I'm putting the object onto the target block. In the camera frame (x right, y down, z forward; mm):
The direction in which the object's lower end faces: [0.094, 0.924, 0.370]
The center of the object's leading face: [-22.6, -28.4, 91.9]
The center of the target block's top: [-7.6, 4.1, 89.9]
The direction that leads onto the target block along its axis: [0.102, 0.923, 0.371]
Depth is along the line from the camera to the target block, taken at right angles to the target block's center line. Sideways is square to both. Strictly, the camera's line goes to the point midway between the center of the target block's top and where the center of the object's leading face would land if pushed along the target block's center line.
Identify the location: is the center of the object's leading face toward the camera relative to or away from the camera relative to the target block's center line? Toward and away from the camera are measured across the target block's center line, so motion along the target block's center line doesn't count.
away
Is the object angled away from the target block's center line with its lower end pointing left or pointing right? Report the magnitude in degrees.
0°
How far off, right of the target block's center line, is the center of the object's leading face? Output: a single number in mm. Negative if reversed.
-9
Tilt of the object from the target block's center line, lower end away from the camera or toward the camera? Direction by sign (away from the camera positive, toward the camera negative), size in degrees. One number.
0
